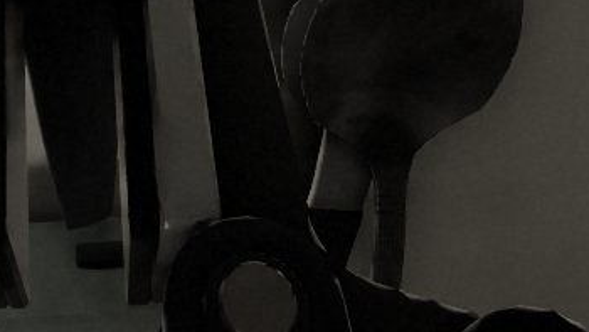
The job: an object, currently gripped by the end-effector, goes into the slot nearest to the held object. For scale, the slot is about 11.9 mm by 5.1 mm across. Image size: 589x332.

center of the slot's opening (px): [106, 255]
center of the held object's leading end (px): [88, 218]
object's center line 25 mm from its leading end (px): [84, 170]
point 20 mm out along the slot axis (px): [105, 221]
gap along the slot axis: 0.0009 m
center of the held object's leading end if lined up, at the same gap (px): [106, 253]
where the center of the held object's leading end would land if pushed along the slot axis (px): [88, 219]
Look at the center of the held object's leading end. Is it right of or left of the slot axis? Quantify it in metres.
left, 0.0031 m
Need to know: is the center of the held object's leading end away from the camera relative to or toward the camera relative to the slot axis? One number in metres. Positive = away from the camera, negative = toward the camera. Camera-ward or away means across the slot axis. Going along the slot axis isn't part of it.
0.0070
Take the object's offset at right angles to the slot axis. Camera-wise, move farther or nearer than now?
Nearer
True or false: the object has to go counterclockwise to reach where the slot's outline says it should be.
False.
